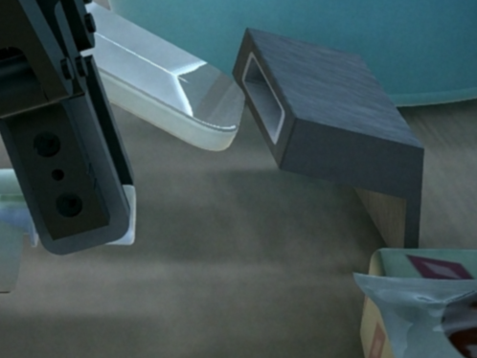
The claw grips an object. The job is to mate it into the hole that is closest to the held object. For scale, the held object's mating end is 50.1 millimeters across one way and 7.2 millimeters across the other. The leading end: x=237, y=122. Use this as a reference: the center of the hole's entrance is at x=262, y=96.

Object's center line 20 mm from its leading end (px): x=177, y=89
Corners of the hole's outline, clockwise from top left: x=252, y=54, x=282, y=111, x=273, y=140, x=243, y=81
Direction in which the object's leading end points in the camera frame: [0.88, 0.47, 0.08]
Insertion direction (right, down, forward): [0.95, 0.22, 0.22]
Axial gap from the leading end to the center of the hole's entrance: 8 mm
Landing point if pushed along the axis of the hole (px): x=262, y=128
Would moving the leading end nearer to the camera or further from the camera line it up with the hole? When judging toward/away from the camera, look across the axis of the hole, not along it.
Further
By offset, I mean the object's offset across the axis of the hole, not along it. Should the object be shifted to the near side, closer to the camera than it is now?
No
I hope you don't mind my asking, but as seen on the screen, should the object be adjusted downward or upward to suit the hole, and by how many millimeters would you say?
Upward, 9 mm
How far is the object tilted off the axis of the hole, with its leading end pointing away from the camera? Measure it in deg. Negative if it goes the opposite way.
-9
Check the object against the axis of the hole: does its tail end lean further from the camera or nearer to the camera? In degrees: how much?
9° further
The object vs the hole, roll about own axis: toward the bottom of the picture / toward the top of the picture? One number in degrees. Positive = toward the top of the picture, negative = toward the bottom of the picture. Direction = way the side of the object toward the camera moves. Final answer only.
-5
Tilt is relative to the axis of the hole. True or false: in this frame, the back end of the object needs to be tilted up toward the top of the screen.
False
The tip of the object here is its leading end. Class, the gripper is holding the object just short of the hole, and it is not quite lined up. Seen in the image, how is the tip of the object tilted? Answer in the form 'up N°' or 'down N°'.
down 15°
